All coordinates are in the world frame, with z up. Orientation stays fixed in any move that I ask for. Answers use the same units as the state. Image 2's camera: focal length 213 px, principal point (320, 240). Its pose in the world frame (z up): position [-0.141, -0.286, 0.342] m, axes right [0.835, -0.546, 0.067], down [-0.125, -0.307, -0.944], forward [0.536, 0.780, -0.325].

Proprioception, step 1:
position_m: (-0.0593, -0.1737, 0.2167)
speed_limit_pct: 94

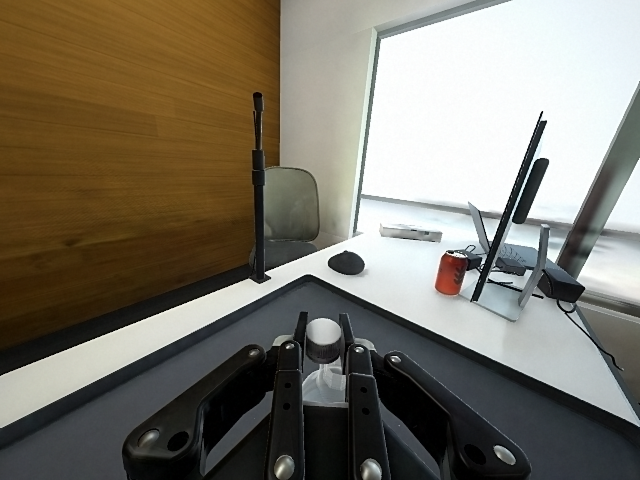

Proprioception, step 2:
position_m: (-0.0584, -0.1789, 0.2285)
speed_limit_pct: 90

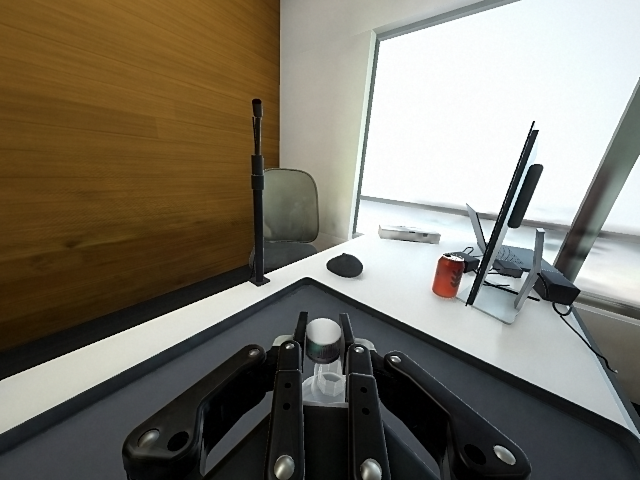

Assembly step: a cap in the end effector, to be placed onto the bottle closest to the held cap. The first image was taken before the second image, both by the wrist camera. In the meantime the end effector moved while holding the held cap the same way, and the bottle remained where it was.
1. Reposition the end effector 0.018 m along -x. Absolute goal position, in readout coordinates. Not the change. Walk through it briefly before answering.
Now at (-0.0584, -0.1789, 0.2285)
Move by (-0.0180, 0.0000, 0.0000)
x: -0.0584 - 0.0180 = -0.0764
y: -0.1789 + 0.0000 = -0.1789
z: 0.2285 + 0.0000 = 0.2285
Final answer: (-0.0764, -0.1789, 0.2285)
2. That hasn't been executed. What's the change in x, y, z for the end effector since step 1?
(0.0009, -0.0052, 0.0118)
